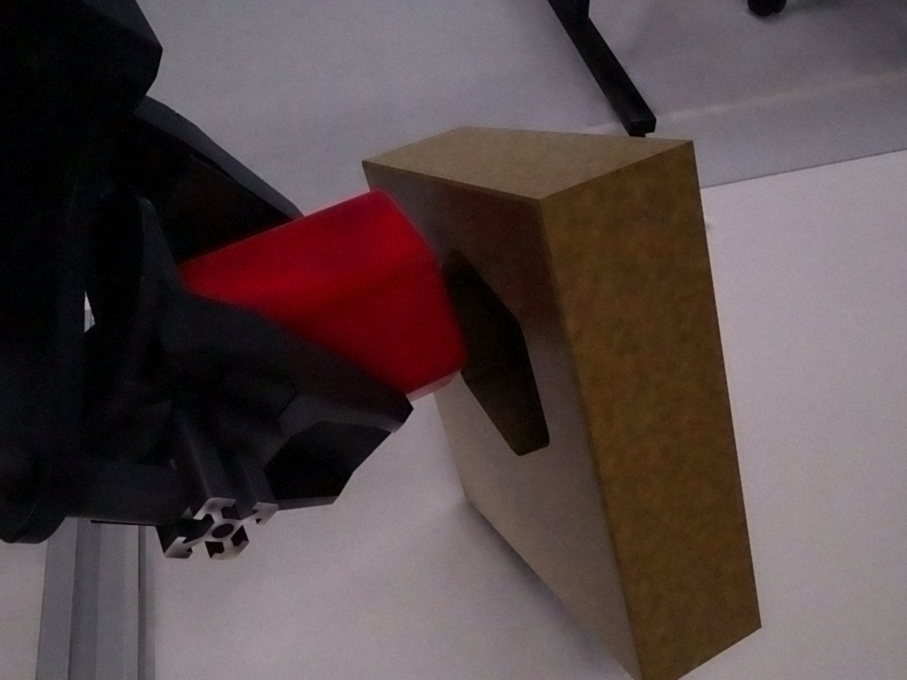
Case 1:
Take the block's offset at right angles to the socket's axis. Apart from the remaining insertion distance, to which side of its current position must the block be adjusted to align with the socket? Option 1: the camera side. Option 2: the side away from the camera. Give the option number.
1
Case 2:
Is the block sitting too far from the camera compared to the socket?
Yes
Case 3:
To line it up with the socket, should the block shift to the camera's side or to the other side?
the camera's side
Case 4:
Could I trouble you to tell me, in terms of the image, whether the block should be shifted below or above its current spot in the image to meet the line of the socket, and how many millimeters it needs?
Below, 18.0 mm
